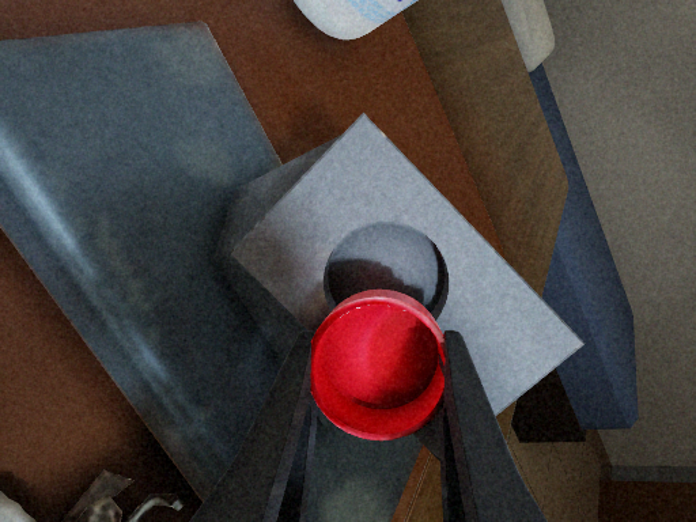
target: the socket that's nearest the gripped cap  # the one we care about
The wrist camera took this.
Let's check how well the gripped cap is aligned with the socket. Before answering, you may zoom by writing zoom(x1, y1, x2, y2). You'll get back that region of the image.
zoom(90, 92, 520, 522)
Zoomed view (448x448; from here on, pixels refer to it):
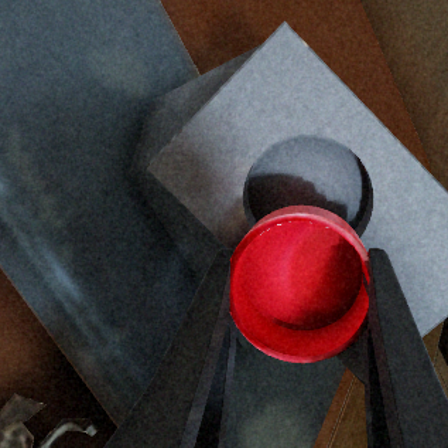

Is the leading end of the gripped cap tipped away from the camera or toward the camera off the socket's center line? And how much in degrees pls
away, 6°

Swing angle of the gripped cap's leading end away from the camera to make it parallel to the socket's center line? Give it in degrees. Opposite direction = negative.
-6

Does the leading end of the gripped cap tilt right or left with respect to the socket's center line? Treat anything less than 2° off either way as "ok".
ok

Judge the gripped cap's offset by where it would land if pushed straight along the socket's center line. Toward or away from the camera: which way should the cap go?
Toward the camera

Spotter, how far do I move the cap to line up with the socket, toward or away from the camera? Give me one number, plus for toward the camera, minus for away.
+15.3 mm

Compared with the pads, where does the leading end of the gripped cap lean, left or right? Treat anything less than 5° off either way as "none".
none
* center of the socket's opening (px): x=307, y=200
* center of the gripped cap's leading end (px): x=302, y=269
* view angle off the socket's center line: 13°
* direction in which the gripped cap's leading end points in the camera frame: [0.09, -0.08, 0.99]
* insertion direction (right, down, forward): [0.09, -0.18, 0.98]
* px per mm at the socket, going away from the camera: 4.0

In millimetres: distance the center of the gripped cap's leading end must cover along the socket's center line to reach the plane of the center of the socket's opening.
Can't tell exactly from nearly end-on: probably 0 to 11 mm. A side view would settle it.
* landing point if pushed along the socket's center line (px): x=302, y=260
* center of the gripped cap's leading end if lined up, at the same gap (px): x=307, y=206
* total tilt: 6°
